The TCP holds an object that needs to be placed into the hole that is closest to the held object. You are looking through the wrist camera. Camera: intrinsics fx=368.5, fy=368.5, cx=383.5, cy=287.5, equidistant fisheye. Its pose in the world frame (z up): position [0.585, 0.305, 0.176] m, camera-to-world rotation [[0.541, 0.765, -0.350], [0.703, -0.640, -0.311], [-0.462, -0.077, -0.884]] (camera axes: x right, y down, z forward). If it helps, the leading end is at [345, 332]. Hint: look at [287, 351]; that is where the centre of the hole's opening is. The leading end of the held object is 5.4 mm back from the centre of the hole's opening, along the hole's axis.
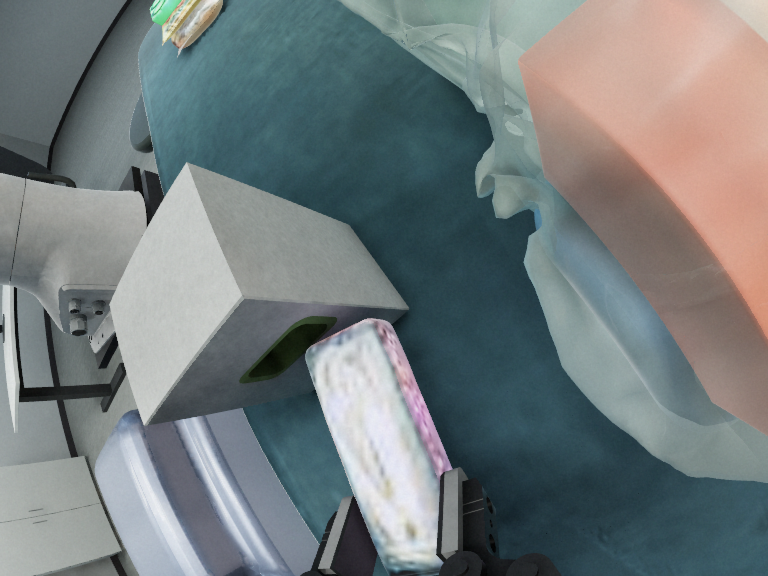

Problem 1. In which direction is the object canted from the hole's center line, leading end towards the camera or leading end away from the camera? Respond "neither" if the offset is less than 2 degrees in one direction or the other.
towards
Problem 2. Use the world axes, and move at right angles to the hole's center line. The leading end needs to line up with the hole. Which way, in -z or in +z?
+z
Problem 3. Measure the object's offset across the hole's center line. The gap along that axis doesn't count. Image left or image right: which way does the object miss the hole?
Image right
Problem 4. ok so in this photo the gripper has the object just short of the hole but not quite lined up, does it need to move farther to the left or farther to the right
farther to the left
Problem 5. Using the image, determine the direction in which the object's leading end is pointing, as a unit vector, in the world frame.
[-0.97, 0.23, -0.02]
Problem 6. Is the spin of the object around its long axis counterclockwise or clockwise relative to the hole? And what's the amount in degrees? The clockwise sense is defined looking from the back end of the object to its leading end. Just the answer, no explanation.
7 degrees clockwise
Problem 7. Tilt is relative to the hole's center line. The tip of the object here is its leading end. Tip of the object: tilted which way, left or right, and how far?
11° to the right
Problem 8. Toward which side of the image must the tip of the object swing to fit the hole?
Left
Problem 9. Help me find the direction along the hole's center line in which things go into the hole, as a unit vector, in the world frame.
[-1.00, 0.00, 0.00]
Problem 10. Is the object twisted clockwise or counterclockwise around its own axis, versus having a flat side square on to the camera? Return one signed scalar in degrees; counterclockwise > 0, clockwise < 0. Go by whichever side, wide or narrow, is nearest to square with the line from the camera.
+25
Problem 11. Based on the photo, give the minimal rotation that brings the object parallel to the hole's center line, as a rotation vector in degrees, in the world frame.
[0, 1, 13]
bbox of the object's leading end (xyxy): [306, 315, 383, 347]
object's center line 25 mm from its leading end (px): [367, 391]
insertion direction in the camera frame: [-0.54, -0.76, 0.35]
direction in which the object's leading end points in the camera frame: [-0.36, -0.89, 0.28]
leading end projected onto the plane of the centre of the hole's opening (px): [338, 321]
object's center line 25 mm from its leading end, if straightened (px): [378, 385]
